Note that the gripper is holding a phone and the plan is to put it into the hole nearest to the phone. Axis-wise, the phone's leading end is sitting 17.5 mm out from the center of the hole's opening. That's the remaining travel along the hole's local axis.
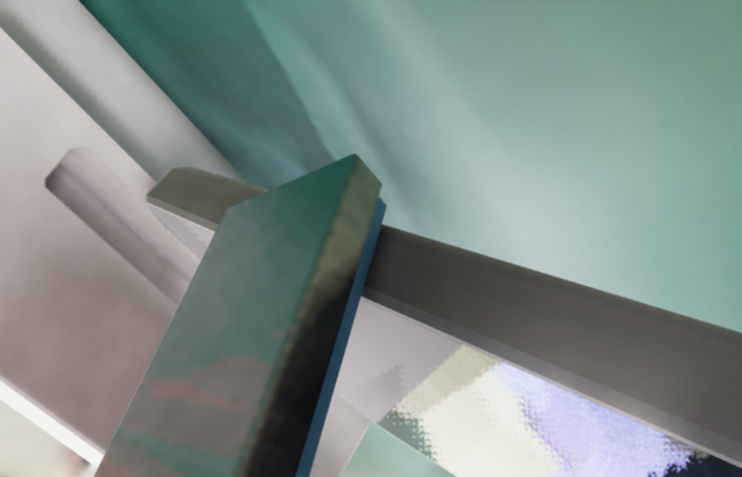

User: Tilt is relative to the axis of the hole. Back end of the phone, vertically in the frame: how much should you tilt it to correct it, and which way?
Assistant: 9.5°, up

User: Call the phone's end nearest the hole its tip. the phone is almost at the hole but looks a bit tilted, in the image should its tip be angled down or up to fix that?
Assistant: its tip should be angled down.

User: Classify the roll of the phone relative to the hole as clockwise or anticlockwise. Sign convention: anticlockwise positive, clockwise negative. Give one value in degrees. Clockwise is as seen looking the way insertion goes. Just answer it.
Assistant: -0.9

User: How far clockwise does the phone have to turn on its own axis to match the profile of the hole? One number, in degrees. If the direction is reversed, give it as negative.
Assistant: -0.9

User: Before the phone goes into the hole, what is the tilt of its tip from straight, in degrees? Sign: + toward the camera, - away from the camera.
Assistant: -11.0°

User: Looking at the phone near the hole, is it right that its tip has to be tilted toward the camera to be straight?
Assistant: Yes

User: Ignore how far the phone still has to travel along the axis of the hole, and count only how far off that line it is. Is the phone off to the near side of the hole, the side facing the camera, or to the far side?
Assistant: far

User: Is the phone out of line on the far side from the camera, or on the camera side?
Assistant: On the far side from the camera, 9.7 mm.

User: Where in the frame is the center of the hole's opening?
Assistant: (190, 282)

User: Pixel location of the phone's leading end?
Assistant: (271, 297)

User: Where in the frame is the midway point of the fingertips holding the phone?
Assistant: (479, 394)

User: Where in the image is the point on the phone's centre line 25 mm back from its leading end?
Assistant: (324, 326)

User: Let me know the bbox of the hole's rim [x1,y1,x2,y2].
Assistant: [40, 138, 308, 402]

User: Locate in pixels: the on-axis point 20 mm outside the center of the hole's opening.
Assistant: (243, 289)

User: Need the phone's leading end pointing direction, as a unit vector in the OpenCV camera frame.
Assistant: [-0.52, -0.17, 0.84]

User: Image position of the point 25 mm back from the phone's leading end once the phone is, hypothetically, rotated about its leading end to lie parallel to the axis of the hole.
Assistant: (347, 307)

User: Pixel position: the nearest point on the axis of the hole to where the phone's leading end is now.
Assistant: (236, 288)

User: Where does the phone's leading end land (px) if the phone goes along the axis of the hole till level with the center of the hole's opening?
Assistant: (224, 291)
